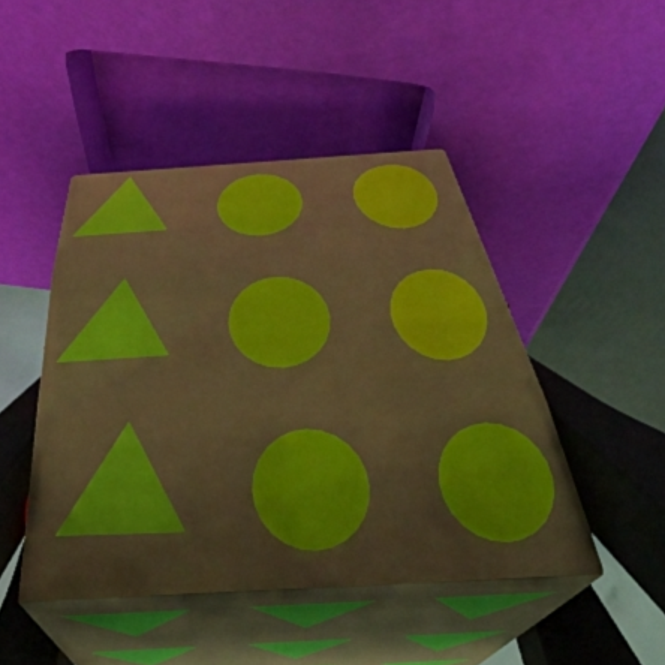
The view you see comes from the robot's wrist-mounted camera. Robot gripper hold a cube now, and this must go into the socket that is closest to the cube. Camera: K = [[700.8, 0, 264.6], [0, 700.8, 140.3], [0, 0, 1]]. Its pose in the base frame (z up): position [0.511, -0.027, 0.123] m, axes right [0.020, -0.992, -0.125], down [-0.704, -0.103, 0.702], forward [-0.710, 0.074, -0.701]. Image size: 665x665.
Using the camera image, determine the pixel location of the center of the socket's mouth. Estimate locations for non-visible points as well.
(246, 190)
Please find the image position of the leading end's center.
(268, 268)
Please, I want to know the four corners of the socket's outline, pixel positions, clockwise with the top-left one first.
(59, 46), (441, 83), (385, 297), (111, 265)
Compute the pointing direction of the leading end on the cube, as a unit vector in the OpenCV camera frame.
[-0.05, -0.71, 0.71]
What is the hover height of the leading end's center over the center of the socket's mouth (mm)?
15.7 mm
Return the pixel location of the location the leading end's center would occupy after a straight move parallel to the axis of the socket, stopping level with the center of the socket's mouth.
(278, 201)
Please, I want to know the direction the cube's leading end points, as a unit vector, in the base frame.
[0.00, 0.17, -0.99]
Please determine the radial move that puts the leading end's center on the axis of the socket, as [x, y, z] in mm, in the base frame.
[2.2, 6.3, 0.0]
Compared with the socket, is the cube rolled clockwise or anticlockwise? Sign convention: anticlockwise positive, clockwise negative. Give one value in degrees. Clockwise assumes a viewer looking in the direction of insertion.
4.2
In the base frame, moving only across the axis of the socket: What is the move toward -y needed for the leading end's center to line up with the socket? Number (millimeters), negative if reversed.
-6.3
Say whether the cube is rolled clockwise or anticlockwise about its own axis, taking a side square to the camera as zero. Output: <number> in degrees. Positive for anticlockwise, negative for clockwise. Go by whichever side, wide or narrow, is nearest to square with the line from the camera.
0.9
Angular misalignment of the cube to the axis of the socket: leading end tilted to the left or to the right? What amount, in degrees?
Left, 9.9°
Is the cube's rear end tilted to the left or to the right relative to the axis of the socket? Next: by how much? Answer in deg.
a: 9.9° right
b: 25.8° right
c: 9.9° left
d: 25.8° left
a
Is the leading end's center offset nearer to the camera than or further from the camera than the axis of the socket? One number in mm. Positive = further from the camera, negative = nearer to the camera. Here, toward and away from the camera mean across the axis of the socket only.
1.6
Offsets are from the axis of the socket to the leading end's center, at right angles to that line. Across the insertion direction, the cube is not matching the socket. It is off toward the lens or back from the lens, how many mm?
Back from the lens, 1.6 mm.
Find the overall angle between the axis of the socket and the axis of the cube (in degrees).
9.9°
